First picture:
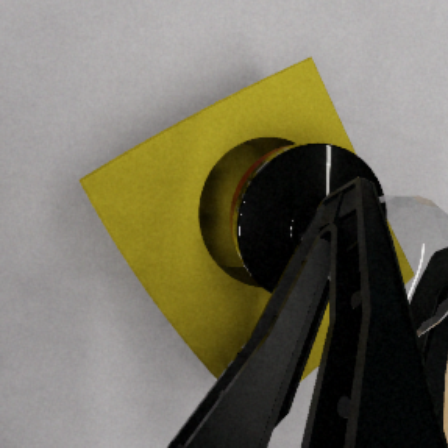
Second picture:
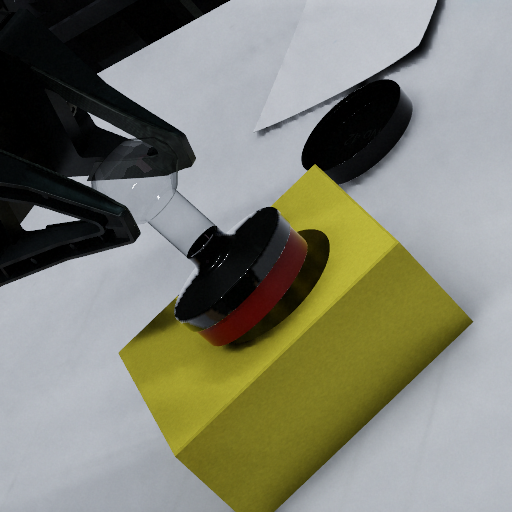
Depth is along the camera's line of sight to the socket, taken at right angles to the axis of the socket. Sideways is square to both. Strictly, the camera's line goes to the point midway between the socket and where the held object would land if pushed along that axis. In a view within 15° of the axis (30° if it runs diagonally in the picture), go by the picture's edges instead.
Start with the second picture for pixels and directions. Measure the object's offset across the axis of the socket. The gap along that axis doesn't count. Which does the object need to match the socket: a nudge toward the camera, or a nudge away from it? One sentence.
It needs a nudge away from the camera.
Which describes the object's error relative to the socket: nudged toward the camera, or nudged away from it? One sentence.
It's nudged toward the camera.
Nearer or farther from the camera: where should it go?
farther
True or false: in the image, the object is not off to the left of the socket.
False
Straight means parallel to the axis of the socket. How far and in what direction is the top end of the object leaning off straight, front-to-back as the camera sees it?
8° away from the camera
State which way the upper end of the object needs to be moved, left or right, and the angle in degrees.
Right, 3 degrees
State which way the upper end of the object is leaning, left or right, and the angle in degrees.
Left, 3 degrees
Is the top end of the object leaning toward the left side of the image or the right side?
Left side
